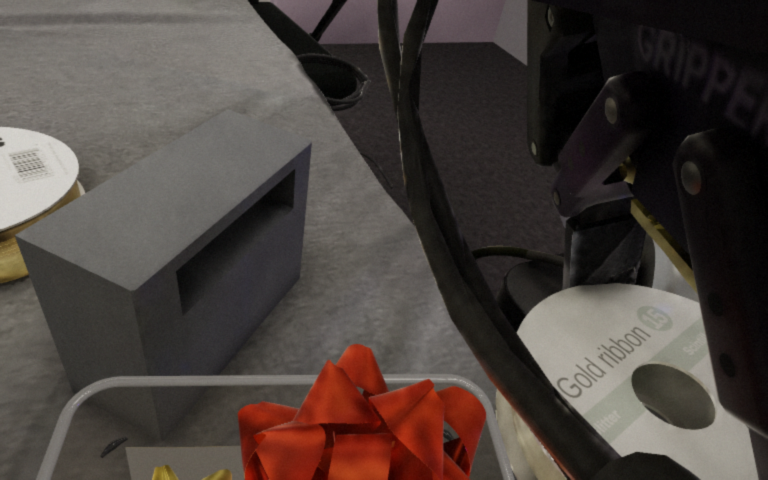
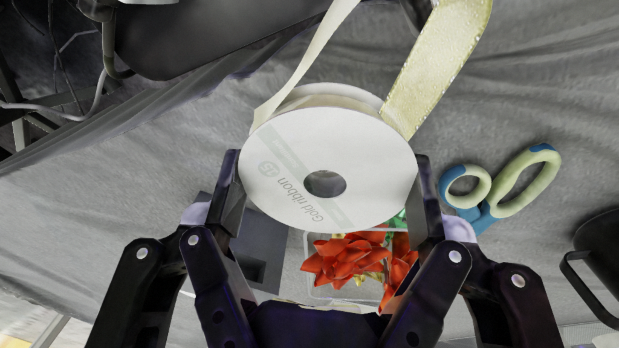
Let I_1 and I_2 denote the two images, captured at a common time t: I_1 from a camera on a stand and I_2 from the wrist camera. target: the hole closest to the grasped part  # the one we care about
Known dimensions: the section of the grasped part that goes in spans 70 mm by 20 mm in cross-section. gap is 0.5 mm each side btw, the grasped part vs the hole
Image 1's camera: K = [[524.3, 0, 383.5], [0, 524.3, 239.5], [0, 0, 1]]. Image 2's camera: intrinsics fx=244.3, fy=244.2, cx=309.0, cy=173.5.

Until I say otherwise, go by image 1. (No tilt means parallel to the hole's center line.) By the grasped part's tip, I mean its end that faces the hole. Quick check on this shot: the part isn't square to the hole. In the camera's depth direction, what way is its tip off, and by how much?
Toward the camera, 3°
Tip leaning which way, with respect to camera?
Toward the camera.
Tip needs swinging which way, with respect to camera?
Away from the camera.
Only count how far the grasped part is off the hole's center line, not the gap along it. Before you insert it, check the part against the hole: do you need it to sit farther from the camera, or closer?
Farther
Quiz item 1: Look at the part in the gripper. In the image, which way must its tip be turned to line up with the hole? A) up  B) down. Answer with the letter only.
A
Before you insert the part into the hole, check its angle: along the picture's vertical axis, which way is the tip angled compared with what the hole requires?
Down
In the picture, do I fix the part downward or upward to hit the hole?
Fix it upward in the picture.
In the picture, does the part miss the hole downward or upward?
It misses downward in the picture.
